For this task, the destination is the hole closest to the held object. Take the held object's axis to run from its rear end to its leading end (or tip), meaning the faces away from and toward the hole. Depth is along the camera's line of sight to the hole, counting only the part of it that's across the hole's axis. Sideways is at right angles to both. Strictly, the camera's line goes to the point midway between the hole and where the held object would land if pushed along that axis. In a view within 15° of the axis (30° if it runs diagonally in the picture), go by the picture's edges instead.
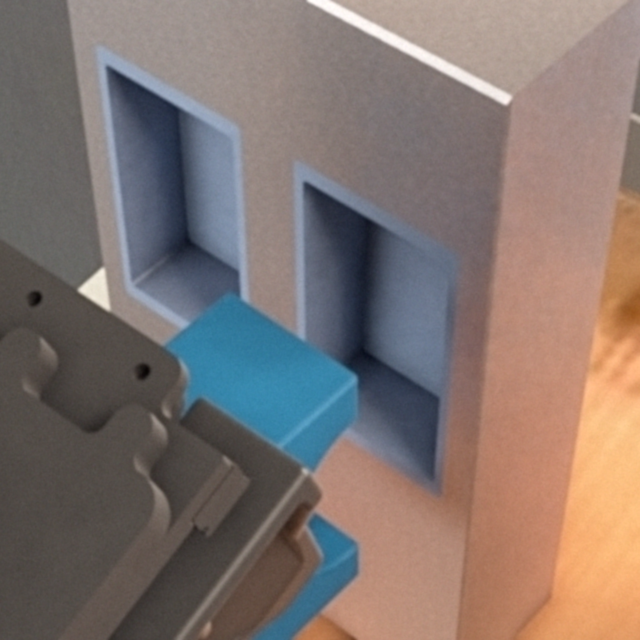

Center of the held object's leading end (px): (297, 438)
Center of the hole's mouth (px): (371, 338)
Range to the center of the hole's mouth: 33.3 cm
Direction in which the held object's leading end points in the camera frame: [0.67, -0.57, 0.48]
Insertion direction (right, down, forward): [0.65, -0.56, 0.51]
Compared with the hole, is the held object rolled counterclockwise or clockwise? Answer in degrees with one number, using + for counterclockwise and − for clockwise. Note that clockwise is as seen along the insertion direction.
0
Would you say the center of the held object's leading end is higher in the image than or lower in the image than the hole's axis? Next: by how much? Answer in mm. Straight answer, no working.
Lower, 4.7 mm
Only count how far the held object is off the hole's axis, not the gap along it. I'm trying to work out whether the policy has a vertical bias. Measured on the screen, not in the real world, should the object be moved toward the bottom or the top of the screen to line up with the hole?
Top
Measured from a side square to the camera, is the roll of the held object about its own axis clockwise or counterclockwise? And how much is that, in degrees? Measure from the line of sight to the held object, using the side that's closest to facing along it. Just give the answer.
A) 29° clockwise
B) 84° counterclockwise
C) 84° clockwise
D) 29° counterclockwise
D
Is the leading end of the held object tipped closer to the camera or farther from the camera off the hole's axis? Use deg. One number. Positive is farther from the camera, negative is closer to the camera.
-2
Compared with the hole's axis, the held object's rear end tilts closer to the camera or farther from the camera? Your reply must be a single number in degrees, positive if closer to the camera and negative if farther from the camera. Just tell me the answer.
-2
